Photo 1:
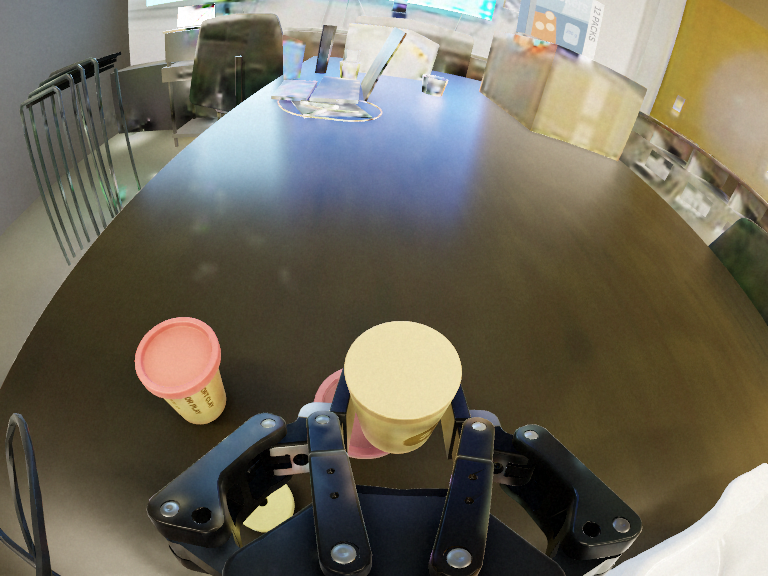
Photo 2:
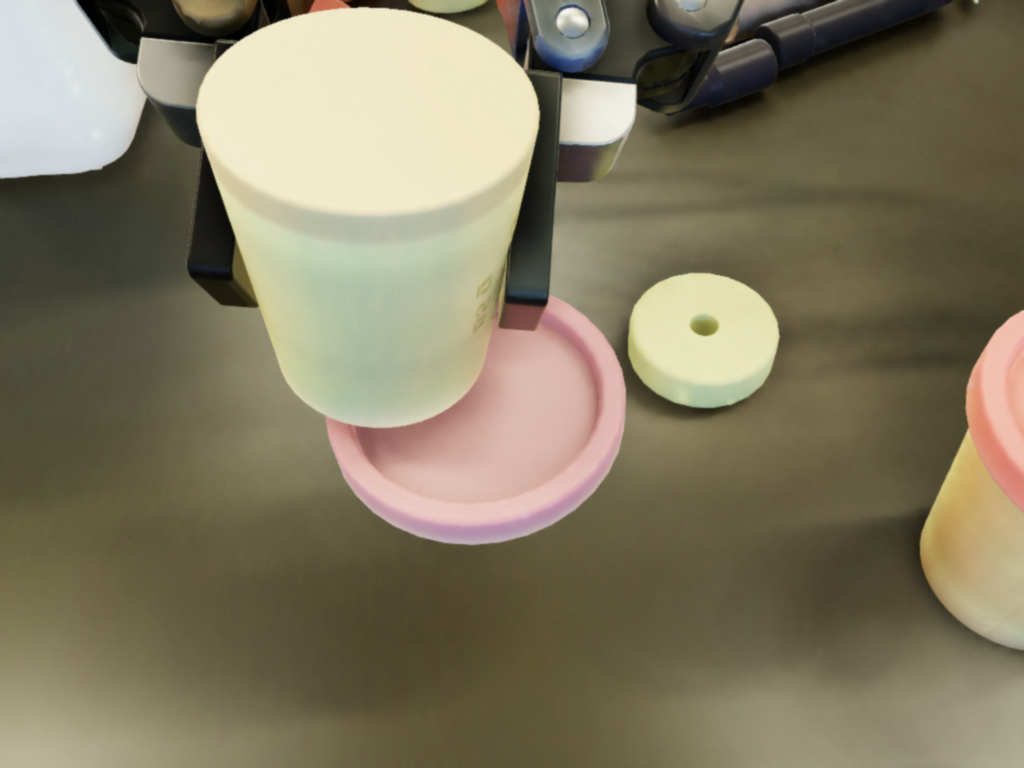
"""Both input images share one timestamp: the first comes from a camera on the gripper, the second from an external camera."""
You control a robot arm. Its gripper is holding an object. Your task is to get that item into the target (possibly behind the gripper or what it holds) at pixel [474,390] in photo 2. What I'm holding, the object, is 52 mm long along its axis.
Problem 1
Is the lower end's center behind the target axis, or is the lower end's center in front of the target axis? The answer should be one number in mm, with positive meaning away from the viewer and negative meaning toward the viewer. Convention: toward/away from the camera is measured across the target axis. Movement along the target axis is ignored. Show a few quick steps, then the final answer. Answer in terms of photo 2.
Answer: Photo 2: lower end at (383, 344), target at (474, 390)
Photo 1: lower end at (397, 420), target at (364, 407)
Let g be the gap along the axis, d the offset away from photo 2's camera, and s the offset to the right in photo 2
s ≈ -14.5 mm
In photo 2 it looks 10.7 mm out along the axis: 0.6 g + 0.8 d + 0.06 s = 10.7
In photo 1 it looks -2.7 mm out along the axis: 0.45 g - 0.83 d - 0.32 s = -2.7
Solving: g = 4.3 mm, d = 11.2 mm
=> 11.2
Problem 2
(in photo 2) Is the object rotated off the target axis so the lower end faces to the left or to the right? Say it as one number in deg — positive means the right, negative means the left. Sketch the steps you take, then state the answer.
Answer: Lower end at (383, 344)
50 mm back along its center line: (372, 112)
If it were straight, that would be at (323, 112)
The difference has a component of 48.1 px to the right
At about 7.31 px/mm, that's 48.1 / 7.31 = 6.6 mm
Its upper end leans asin(6.6 / 50) = 8° that way, so its lower end points to the left
=> -8
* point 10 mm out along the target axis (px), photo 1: (366, 398)
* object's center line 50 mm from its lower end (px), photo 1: (403, 368)
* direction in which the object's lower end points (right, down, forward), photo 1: [-0.02, 0.72, 0.70]
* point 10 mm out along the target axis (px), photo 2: (470, 355)
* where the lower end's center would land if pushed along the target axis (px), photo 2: (387, 359)
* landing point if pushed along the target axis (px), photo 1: (395, 423)
